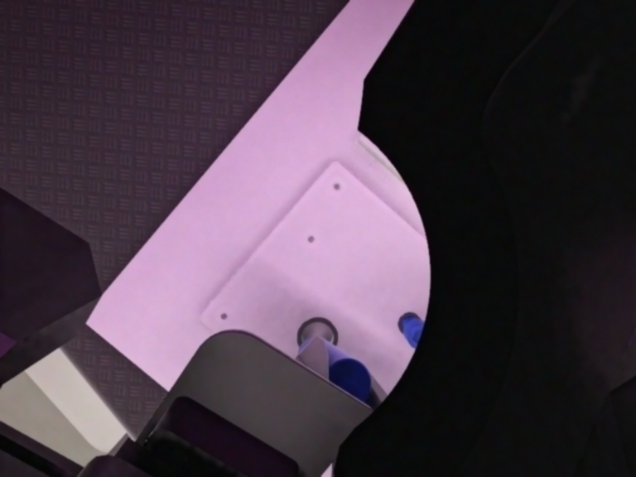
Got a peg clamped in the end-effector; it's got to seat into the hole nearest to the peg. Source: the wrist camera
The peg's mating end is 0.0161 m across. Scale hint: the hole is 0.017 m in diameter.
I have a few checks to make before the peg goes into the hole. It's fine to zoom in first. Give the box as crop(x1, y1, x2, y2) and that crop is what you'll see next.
crop(200, 260, 400, 460)
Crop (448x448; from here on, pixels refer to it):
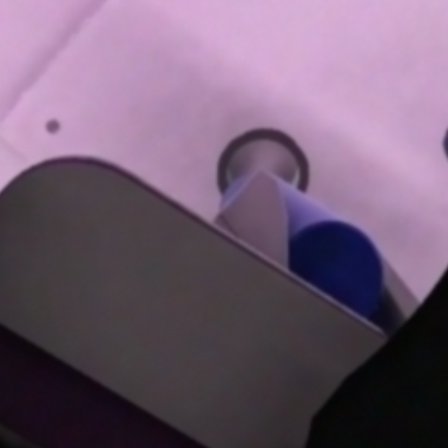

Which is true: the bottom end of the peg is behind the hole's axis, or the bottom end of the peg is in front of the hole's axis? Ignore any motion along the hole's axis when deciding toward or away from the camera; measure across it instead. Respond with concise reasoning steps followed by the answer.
Leading end at [257, 211], hole at [263, 175]
Gap along the axis ≈ 23.4 mm
Pushed straight in, it lands at [258, 170]
Its miss has a component of 4.7 px toward the viewer
Scale that way ≈ 4.16 px/mm
Offset = 4.7 / 4.16 = 1.1 mm
Answer: In front

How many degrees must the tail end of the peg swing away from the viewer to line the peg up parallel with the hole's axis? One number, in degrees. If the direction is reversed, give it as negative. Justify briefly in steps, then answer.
Leading end at [257, 211]
30 mm back along its center line: [294, 247]
If it were straight, that would be at [255, 288]
The difference has a component of 37.3 px toward the viewer
At about 5.92 px/mm, that's 37.3 / 5.92 = 6.3 mm
Its tail end leans asin(6.3 / 30) = 12° that way, so its leading end points away from the viewer
Answer: 12

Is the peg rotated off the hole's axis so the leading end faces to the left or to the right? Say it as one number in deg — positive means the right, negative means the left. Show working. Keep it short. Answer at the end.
Leading end at [257, 211]
30 mm back along its center line: [294, 247]
If it were straight, that would be at [255, 288]
The difference has a component of 37.8 px to the right
At about 6.1 px/mm, that's 37.8 / 6.1 = 6.2 mm
Its tail end leans asin(6.2 / 30) = 12° that way, so its leading end points to the left
Answer: -12
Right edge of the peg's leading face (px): [295, 210]
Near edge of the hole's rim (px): [263, 139]
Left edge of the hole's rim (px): [226, 175]
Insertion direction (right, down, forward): [0.00, -0.06, 1.00]
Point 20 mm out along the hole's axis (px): [263, 210]
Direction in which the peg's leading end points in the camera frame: [-0.21, 0.15, 0.97]
